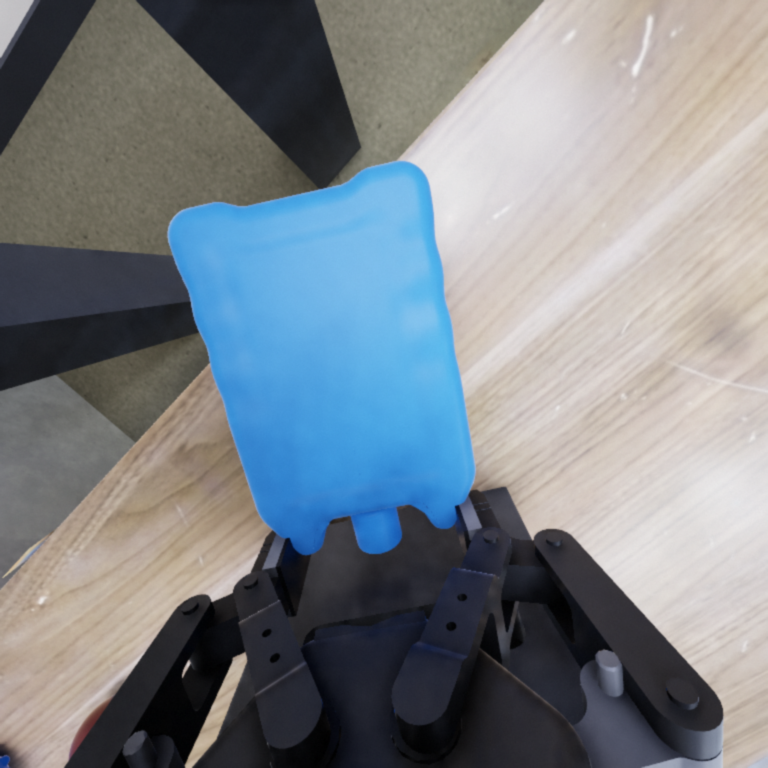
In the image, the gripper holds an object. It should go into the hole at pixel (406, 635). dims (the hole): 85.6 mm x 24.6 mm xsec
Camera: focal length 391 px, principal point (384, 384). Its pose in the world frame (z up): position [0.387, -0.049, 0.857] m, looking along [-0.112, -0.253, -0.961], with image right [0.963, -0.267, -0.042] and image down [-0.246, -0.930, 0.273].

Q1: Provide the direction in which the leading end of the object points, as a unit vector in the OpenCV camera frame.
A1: [0.20, 0.95, 0.25]

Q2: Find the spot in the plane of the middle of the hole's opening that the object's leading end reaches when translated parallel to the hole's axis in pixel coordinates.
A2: (395, 584)

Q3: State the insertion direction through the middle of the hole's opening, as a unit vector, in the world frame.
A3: [0.00, -1.00, 0.00]

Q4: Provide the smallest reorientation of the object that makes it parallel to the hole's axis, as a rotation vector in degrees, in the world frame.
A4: [1, 0, 4]

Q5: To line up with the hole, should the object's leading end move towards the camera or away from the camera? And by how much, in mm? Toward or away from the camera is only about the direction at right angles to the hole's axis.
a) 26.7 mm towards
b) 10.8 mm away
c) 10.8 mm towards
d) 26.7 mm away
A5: a

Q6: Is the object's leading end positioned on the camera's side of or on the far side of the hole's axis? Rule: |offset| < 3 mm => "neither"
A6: Far side

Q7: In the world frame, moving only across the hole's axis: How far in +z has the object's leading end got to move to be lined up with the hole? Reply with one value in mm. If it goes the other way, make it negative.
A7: 26.3

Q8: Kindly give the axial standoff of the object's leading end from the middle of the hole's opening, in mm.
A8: 24.2 mm

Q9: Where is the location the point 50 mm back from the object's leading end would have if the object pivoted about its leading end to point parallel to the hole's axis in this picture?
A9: (346, 435)

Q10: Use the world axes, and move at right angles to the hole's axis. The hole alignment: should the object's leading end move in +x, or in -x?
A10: +x

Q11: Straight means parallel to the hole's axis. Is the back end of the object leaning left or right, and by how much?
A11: Right, 4°

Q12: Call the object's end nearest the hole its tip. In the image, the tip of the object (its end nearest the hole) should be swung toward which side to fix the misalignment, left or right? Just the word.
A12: right

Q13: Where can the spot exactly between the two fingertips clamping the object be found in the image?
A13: (377, 516)

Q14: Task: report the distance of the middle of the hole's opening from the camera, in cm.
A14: 17.6 cm

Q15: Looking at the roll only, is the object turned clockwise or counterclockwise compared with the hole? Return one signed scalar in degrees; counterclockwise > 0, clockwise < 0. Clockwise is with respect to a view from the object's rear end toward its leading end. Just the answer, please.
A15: 3

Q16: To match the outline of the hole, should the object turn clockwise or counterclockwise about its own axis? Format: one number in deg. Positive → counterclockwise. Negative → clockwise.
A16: -3

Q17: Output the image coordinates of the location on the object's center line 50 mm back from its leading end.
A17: (354, 432)

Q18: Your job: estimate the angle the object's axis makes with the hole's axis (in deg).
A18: 4 degrees
